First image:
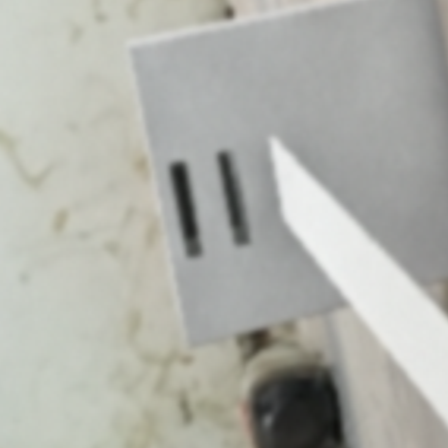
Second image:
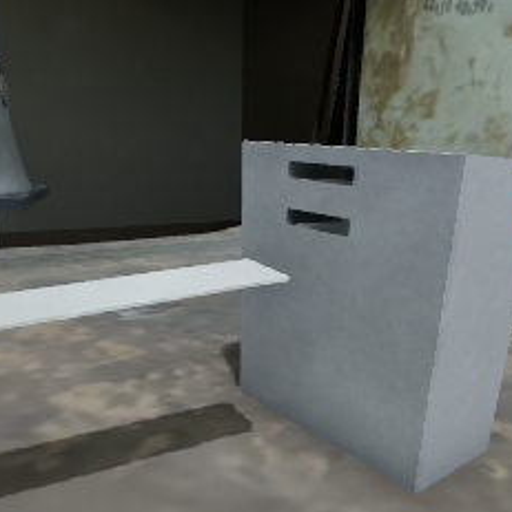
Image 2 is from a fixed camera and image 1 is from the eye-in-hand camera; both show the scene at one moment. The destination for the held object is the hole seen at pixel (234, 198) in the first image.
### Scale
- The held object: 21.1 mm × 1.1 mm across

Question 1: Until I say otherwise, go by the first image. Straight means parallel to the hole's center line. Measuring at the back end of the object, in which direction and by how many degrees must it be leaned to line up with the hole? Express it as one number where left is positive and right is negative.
+7°
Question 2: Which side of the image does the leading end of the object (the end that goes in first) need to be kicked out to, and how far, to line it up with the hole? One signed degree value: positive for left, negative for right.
-7°
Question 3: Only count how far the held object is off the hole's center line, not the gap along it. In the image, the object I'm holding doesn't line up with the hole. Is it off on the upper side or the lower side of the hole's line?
upper
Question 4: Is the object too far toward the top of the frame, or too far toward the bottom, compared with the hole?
Too far toward the top
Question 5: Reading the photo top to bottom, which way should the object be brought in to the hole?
Toward the bottom
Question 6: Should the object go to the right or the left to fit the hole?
It should go to the left.
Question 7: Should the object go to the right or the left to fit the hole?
It should go to the left.
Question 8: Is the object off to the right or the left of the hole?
It's off to the right.
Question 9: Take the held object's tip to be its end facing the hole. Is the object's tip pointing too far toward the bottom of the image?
No
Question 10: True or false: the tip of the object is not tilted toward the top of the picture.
False
